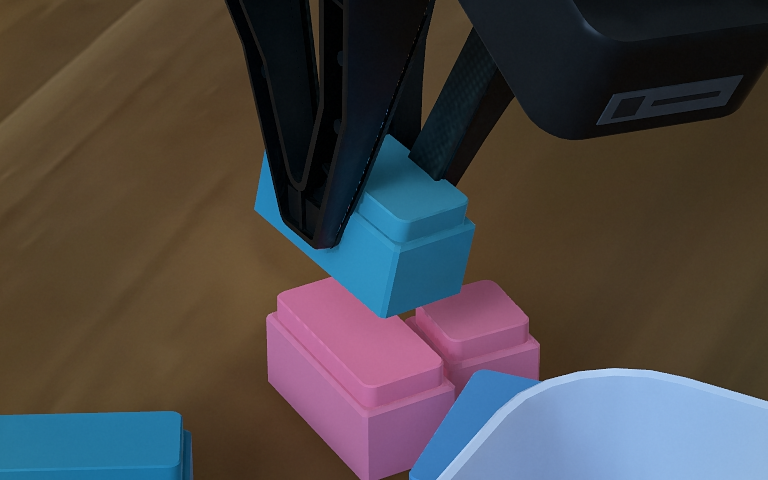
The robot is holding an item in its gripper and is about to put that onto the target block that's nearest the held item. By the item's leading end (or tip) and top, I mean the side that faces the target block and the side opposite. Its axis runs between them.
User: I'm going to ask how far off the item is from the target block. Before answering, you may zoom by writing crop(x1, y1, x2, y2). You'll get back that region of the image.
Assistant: crop(170, 150, 500, 480)
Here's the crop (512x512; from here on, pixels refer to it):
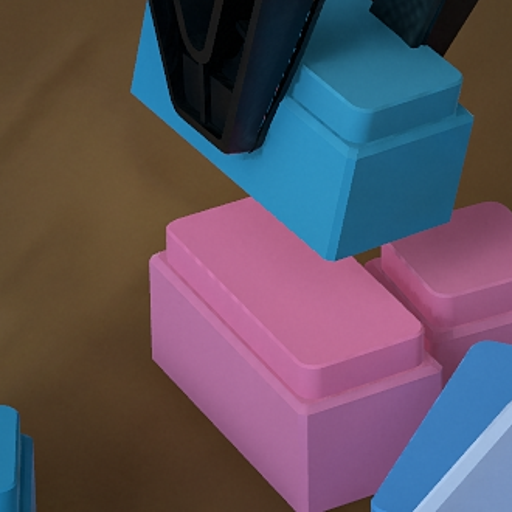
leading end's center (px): [288, 155]
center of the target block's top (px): [293, 275]
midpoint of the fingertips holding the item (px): [298, 105]
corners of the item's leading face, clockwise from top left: [126, 90], [251, 52], [454, 222], [328, 265]
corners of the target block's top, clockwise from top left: [158, 222], [282, 185], [433, 330], [304, 372]
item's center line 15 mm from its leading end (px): [309, 54]
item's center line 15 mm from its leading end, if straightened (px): [287, 50]
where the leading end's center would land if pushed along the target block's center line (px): [289, 246]
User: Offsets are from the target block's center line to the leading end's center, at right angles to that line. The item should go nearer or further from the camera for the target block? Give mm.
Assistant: Nearer, 6.6 mm.
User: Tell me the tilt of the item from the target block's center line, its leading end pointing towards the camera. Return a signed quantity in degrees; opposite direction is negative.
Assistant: -2
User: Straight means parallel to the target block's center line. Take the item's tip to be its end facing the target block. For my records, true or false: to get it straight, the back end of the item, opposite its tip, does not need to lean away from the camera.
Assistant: False
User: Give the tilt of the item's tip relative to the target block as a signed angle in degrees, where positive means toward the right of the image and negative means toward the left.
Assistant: -10°
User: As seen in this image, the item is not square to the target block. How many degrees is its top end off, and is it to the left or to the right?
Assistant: 10 degrees, to the right
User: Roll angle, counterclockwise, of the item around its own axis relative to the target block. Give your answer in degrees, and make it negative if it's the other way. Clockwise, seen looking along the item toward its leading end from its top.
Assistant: 10
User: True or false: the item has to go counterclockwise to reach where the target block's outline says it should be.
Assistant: False.
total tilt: 10°
